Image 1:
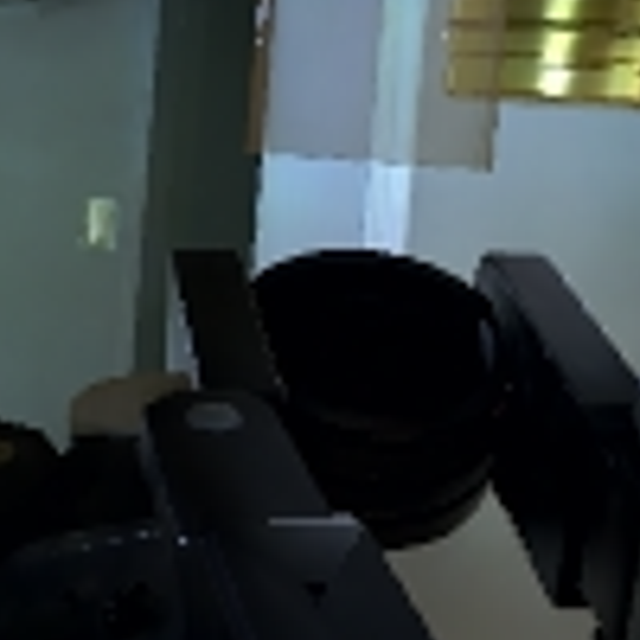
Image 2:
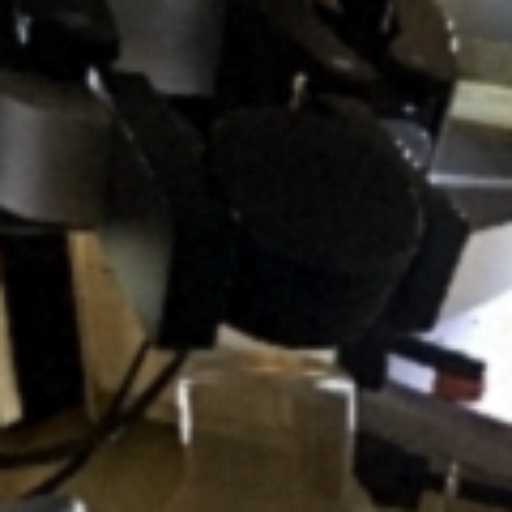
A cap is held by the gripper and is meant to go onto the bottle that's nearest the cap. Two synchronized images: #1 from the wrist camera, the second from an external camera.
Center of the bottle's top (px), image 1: [366, 161]
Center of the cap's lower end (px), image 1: [371, 332]
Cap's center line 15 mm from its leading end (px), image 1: [354, 436]
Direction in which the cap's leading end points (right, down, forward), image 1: [0.00, -0.81, -0.59]
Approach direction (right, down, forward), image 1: [0.07, -1.00, -0.06]
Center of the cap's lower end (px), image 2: [282, 270]
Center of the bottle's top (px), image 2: [270, 382]
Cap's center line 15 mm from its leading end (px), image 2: [314, 198]
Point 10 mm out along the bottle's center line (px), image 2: [269, 322]
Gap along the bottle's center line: 17.9 mm
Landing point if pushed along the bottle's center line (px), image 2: [283, 380]
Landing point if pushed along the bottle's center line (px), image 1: [386, 162]
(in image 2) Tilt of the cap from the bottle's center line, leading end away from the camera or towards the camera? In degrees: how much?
Away, 29.1°
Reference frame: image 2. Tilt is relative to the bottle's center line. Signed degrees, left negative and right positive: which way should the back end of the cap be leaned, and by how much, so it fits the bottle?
-15.4°
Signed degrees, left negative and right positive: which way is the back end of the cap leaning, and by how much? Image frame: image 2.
+15.4°
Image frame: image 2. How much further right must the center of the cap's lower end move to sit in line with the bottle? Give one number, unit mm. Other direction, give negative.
-1.9
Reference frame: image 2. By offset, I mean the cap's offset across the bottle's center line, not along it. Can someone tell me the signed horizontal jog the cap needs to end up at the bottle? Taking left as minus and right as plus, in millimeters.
-1.9 mm
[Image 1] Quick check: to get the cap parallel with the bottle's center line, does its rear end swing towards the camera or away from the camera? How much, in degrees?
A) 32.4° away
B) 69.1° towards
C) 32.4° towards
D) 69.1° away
C
